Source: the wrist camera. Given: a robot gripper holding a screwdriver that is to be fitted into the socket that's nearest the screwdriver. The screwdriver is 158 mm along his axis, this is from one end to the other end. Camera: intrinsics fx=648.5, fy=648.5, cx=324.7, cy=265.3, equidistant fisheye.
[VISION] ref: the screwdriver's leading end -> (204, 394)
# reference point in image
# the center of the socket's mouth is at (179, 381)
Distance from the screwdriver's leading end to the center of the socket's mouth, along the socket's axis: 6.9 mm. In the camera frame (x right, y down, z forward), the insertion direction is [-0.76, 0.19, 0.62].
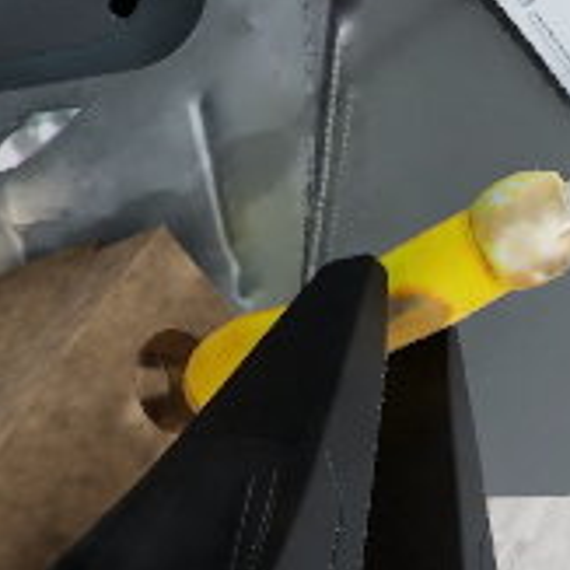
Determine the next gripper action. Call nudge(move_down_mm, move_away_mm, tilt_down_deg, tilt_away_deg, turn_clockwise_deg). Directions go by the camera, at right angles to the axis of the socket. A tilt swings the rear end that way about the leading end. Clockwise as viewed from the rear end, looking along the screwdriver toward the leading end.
nudge(-3.2, -0.8, 16, -6, 0)
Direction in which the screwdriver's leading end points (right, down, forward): [-0.77, 0.44, 0.47]
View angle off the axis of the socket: 37 degrees
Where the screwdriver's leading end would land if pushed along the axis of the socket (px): (184, 395)
